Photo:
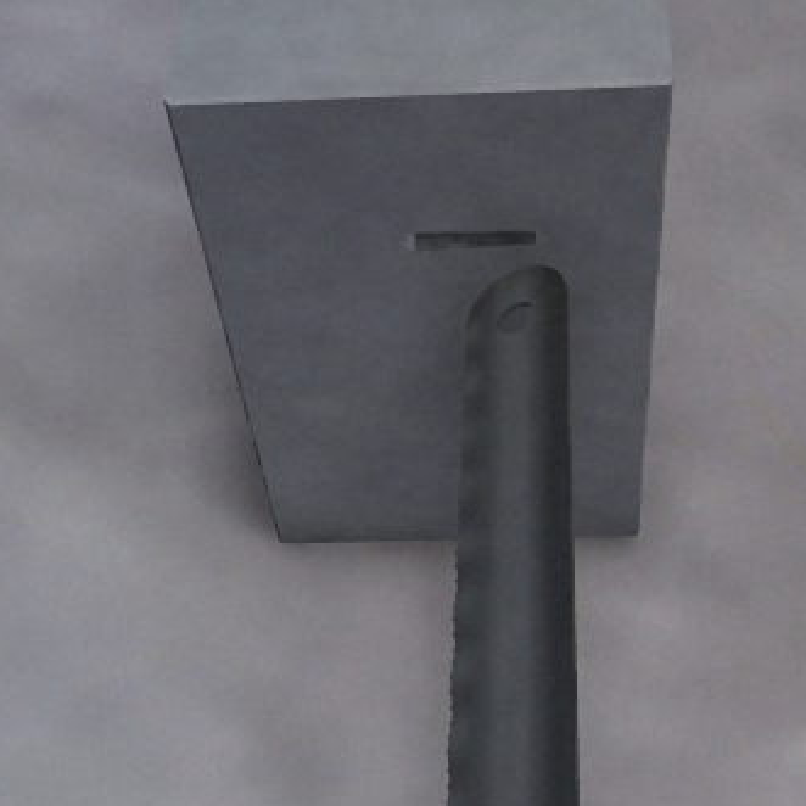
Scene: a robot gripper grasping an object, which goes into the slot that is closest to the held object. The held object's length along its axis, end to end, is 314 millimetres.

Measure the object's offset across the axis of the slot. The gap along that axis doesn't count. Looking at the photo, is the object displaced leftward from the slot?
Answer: No
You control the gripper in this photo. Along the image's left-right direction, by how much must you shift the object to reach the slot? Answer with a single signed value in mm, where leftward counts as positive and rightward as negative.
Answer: +4 mm
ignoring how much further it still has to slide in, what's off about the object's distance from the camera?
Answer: it's too far
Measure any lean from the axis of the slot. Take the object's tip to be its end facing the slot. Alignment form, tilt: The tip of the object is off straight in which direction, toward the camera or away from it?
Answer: The tip is off straight by 6° away from the camera.
